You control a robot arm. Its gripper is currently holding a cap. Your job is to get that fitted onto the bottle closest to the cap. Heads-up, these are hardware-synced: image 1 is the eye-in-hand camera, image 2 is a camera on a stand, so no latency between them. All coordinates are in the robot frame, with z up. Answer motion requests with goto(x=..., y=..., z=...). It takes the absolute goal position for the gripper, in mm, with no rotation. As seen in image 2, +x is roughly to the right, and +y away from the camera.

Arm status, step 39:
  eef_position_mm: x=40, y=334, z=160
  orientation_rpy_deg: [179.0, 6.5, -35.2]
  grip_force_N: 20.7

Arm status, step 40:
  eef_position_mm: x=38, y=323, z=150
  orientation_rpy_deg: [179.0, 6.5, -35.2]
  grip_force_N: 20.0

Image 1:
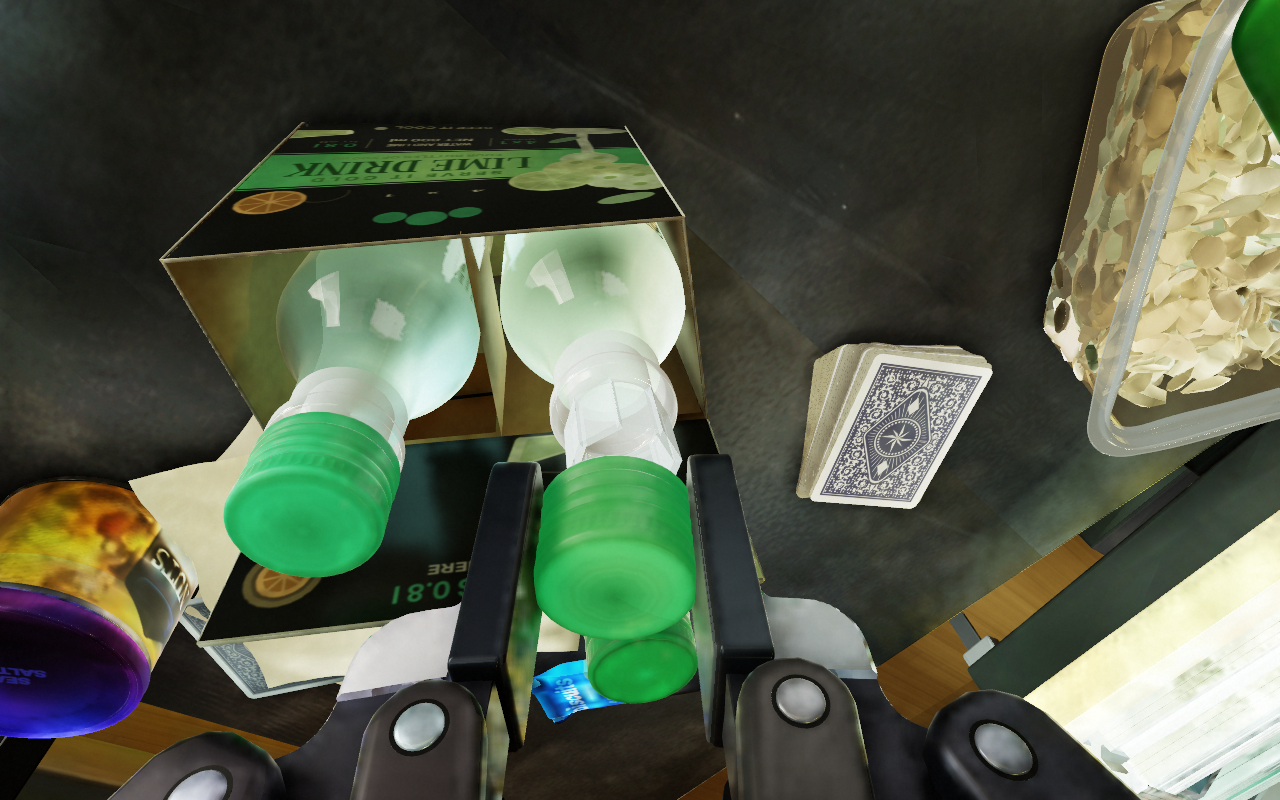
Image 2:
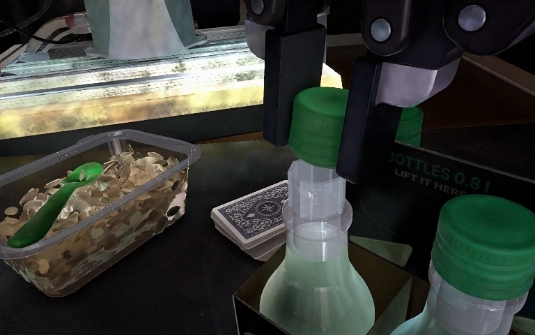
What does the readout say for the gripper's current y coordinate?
323 mm

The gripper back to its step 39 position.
goto(x=40, y=334, z=160)

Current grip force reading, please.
20.0 N

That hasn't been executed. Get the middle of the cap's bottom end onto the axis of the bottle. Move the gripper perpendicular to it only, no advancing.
goto(x=35, y=323, z=150)
